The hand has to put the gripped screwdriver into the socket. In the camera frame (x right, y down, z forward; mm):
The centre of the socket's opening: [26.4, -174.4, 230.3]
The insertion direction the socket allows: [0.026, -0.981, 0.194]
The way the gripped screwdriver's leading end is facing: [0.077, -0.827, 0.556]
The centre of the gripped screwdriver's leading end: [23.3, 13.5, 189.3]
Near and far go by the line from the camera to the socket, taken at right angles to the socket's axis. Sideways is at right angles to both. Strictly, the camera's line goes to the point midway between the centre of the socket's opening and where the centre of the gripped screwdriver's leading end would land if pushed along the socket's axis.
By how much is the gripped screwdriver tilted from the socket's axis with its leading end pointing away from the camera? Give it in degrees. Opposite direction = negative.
23

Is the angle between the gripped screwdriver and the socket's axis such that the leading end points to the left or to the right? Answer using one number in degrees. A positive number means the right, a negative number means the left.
1

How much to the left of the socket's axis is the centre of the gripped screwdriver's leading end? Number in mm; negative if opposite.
-2.4

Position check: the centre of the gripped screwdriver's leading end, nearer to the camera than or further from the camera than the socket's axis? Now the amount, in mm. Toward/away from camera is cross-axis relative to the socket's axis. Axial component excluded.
nearer, 3.6 mm
